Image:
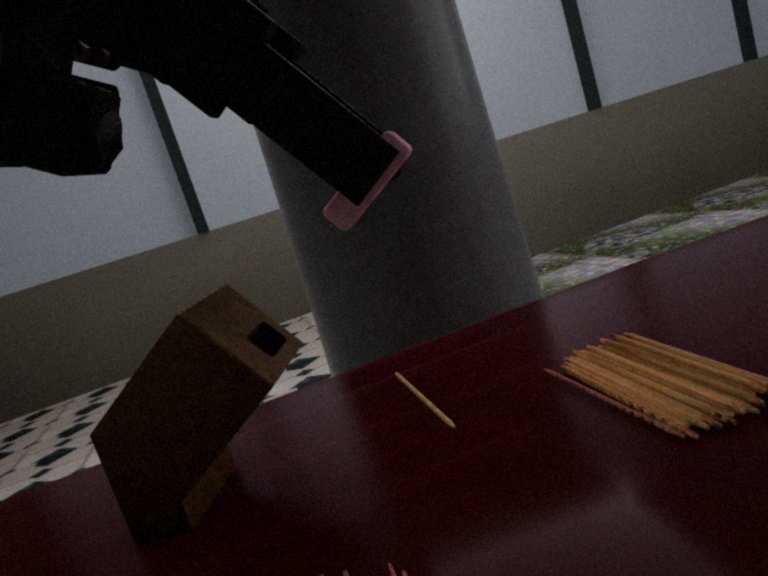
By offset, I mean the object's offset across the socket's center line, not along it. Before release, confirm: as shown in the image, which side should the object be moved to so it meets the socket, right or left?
Right
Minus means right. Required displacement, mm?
-4.4 mm
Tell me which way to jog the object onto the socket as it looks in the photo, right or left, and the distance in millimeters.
Right, 4.4 millimeters
